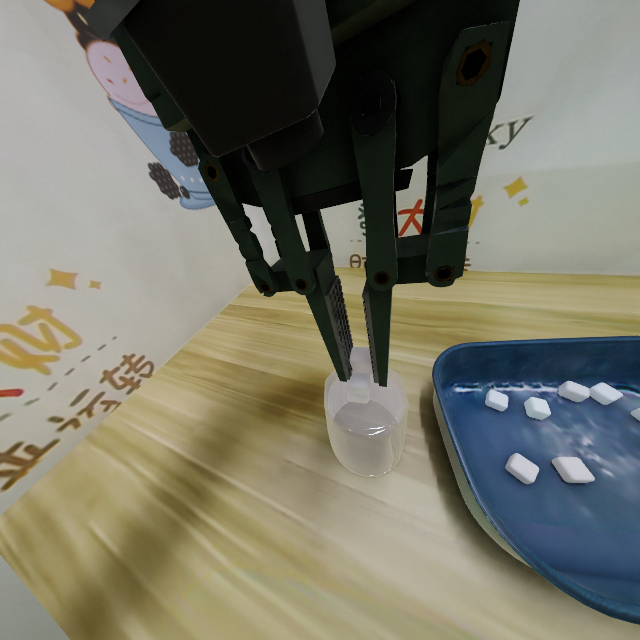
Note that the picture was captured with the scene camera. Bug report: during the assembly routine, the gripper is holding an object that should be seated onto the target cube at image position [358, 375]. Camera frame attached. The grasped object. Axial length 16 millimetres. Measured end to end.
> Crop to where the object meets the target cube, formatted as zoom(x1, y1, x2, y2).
zoom(300, 330, 400, 430)
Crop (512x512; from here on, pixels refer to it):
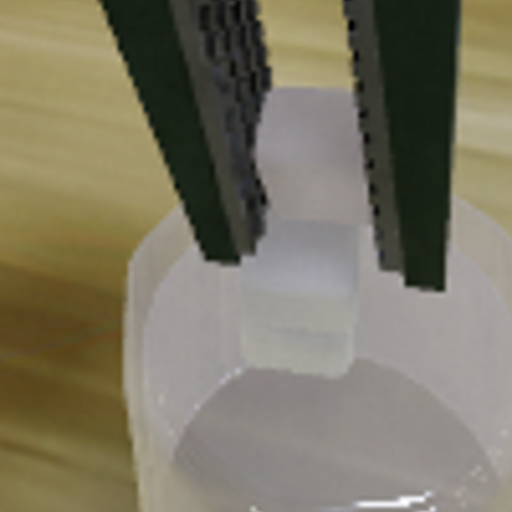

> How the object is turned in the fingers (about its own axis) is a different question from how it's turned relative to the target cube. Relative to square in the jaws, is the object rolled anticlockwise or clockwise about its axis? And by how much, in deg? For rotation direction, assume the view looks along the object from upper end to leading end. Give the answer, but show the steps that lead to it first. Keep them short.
Across its leading end, its midline runs from (277, 182) to (391, 192)
Square in the fingers, that would run from (277, 182) to (391, 193)
So it's rolled about 0°
=> 0°

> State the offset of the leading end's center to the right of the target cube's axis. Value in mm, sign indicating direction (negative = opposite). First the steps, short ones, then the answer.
Leading end at (333, 187), target cube at (298, 234)
Gap along the axis ≈ 3.8 mm
Pushed straight on, it lands at (333, 203)
Its miss has a component of 36.3 px to the right
Scale that way ≈ 7.35 px/mm
Offset = 36.3 / 7.35 = 4.9 mm
=> 4.9

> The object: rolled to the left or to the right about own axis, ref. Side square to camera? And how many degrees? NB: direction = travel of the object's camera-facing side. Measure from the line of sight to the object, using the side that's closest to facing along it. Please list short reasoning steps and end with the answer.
Across its leading end, its midline runs from (277, 182) to (391, 192)
Square to the camera, that would run from (277, 198) to (390, 176)
So it's rolled about 18° to the left
=> left, 18°

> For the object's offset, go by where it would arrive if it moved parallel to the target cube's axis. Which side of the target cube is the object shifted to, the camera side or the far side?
The far side, 5.0 mm.

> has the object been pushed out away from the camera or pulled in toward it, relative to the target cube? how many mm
pushed out away from the camera, 5.0 mm

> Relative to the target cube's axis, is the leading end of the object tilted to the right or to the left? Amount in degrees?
right, 7°
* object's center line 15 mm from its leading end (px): (318, 126)
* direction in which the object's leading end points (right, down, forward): [0.28, 0.68, 0.67]
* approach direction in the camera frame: [0.16, 0.73, 0.66]
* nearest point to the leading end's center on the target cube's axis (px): (297, 219)
